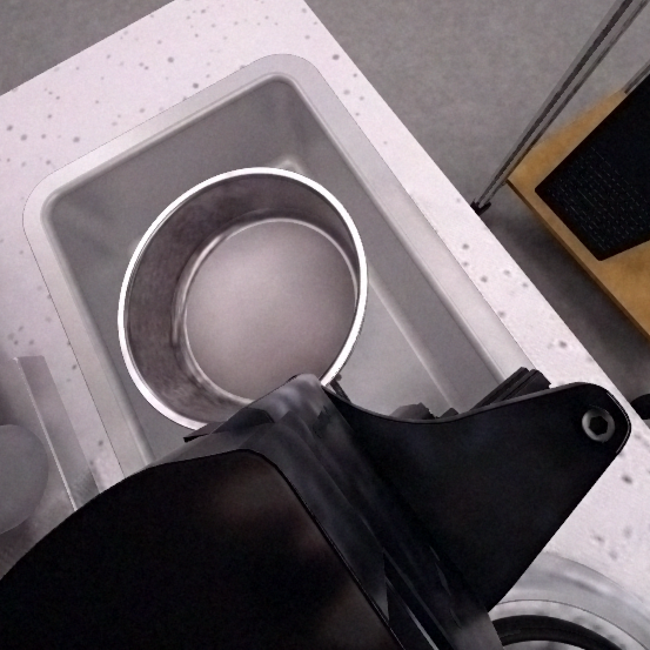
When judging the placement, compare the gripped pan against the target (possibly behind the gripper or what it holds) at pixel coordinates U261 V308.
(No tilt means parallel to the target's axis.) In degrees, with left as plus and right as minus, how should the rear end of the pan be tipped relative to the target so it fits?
-11°

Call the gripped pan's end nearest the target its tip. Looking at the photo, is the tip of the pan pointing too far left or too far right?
It's pointing too far right.

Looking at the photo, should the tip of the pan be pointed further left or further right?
It should be pointed further left.

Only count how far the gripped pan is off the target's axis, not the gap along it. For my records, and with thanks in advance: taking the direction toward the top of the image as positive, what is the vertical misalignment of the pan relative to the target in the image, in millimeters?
-2 mm

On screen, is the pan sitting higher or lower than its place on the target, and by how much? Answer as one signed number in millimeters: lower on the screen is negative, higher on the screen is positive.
-2 mm

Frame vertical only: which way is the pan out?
Toward the bottom

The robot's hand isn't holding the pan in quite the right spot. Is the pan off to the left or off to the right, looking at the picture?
It's off to the right.

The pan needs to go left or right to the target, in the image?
Left

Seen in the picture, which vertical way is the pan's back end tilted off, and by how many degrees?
Up, 4°

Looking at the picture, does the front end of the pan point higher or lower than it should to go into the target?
lower
